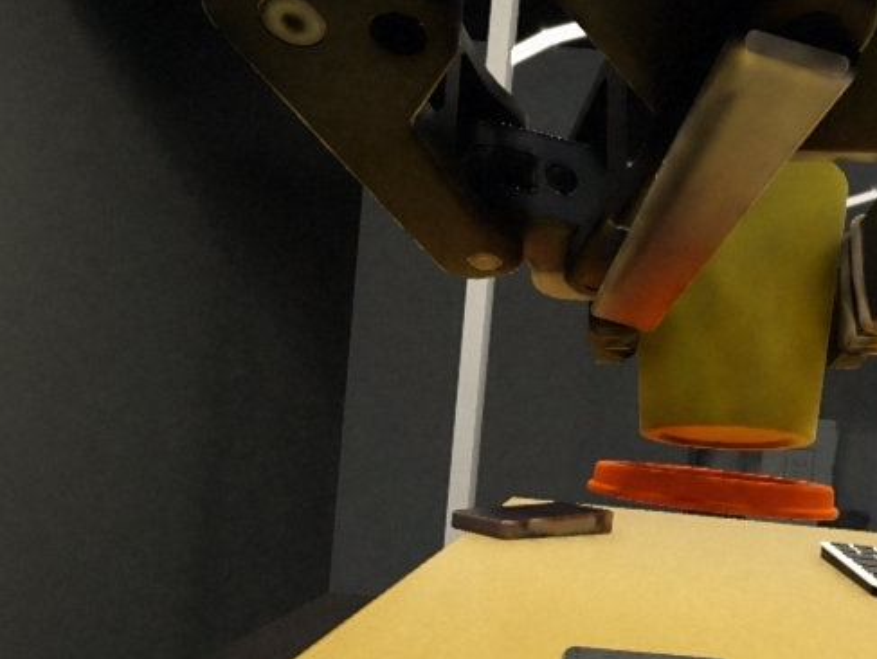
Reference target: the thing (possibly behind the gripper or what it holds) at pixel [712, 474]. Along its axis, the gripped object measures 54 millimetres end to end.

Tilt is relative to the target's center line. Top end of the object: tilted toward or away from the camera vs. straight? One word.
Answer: away
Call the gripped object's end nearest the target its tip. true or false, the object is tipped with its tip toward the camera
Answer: true
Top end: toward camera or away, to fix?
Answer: toward
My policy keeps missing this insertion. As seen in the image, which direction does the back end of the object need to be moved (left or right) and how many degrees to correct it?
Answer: Right, 3 degrees
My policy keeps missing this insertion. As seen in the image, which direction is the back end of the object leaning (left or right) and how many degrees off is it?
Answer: Left, 3 degrees
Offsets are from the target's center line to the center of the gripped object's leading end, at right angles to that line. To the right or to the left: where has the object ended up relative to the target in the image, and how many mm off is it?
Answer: To the right, 1.9 mm
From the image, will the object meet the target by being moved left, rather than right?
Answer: Yes
